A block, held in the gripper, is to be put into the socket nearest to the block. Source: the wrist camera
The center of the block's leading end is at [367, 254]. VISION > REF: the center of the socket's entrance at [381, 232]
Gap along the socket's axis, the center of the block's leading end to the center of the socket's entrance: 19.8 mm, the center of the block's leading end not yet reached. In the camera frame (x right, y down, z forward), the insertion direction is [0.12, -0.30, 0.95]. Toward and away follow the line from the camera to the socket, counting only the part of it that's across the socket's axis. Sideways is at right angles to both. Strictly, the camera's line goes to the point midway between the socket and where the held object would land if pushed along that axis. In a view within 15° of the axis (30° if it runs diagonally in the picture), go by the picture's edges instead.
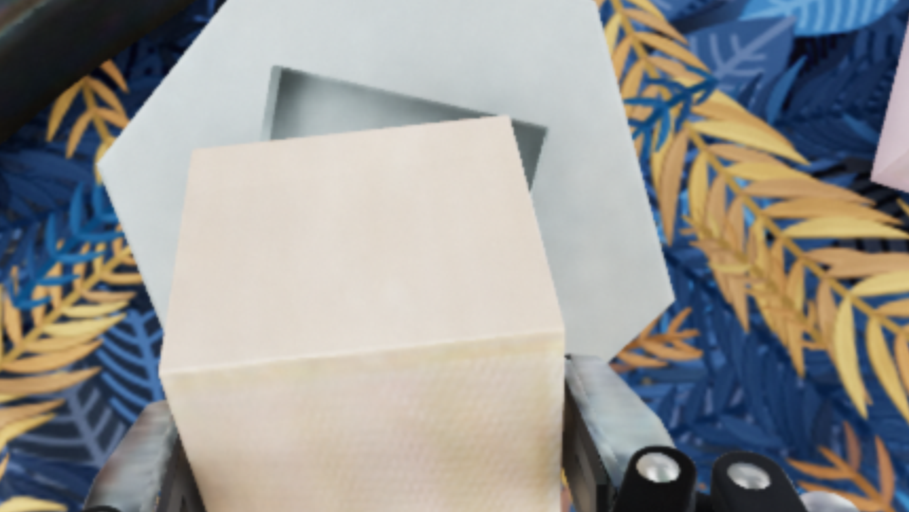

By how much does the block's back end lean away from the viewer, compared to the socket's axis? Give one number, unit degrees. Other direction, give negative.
17

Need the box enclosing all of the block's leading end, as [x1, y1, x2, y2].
[191, 113, 513, 371]

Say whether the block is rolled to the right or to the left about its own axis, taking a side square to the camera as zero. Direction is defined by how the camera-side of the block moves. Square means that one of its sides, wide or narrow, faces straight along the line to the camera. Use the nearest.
Left

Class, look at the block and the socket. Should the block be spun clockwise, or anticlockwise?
clockwise

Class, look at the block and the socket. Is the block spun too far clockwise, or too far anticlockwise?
anticlockwise

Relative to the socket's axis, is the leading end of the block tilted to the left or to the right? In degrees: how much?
Left, 20°

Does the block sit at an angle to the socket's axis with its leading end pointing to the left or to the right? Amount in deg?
Left, 20°

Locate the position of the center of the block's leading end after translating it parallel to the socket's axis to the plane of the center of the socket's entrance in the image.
[380, 231]

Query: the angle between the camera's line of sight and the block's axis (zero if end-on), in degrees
39°

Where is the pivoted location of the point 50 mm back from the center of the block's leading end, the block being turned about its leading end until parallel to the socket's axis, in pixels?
[320, 337]

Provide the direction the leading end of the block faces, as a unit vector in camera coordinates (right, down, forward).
[-0.06, -0.66, 0.74]

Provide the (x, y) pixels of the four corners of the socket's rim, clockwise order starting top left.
[272, 64], [549, 127], [483, 388], [228, 327]

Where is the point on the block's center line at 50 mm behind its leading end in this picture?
[379, 442]
